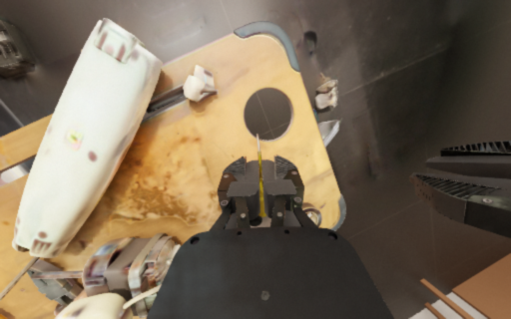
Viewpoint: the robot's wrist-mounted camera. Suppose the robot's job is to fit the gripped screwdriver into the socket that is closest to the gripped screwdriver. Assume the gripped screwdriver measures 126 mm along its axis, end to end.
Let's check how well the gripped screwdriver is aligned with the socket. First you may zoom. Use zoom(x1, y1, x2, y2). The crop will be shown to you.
zoom(220, 170, 320, 270)
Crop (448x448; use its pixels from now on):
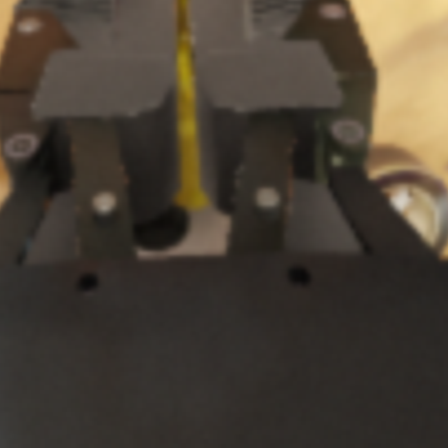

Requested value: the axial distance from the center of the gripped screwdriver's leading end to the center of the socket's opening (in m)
0.0022 m

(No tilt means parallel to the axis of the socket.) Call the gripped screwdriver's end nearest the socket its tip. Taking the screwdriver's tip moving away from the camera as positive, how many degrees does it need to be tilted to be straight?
7°

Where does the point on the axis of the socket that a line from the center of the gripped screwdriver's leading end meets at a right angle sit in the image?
(156, 218)

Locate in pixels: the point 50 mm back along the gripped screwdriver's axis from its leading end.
(186, 71)

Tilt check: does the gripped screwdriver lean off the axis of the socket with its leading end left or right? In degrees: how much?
Left, 1 degree

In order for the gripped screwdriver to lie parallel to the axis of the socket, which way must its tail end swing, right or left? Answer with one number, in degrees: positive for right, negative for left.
-1

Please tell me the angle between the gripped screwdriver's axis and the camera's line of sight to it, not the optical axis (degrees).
46 degrees

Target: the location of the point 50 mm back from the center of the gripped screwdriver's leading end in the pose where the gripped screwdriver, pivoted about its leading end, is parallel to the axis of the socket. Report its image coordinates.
(185, 84)

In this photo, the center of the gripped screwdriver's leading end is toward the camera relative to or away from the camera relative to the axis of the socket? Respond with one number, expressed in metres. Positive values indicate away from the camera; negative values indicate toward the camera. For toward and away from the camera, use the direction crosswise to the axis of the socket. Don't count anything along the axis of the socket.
0.0090

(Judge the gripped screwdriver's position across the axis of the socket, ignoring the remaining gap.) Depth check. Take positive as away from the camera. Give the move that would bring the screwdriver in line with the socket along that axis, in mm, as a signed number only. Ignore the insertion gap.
-9.0

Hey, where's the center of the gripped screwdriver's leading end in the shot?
(193, 191)

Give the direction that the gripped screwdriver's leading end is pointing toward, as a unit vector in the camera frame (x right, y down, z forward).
[0.07, 0.91, 0.41]

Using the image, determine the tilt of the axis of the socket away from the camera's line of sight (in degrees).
37 degrees

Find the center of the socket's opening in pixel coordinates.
(157, 222)

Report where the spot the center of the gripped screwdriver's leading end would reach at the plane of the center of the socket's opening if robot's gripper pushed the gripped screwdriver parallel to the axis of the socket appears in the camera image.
(194, 195)
